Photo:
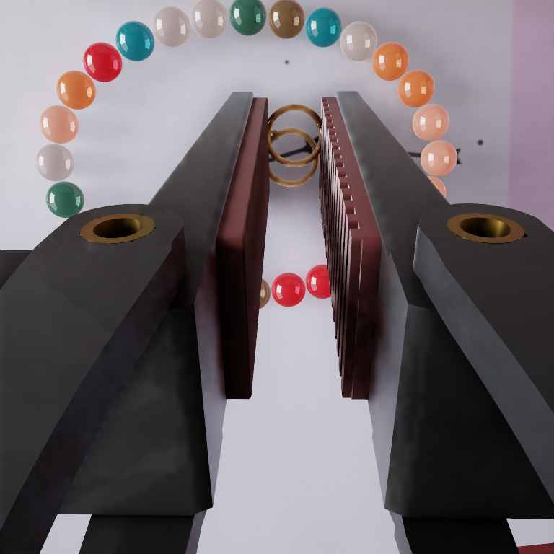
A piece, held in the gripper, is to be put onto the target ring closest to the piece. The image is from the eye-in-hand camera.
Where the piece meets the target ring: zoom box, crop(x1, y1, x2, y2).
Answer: crop(210, 40, 410, 240)
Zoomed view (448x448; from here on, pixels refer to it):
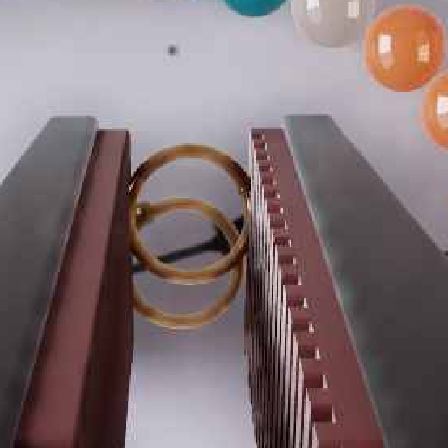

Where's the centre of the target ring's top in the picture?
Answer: (179, 259)

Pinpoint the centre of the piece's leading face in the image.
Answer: (193, 213)

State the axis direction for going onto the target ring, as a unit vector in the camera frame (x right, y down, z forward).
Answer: [-0.07, -0.19, 0.98]

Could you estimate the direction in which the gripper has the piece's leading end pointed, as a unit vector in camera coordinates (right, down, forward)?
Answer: [0.02, -0.24, 0.97]

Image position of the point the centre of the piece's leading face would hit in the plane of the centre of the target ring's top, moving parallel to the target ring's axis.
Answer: (188, 215)

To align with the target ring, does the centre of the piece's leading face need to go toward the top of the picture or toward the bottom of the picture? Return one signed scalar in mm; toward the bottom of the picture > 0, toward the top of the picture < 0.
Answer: 4

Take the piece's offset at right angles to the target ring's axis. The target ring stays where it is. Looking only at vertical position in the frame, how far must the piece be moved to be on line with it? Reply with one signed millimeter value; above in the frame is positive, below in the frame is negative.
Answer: -4 mm

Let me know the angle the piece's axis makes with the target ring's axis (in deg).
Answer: 6
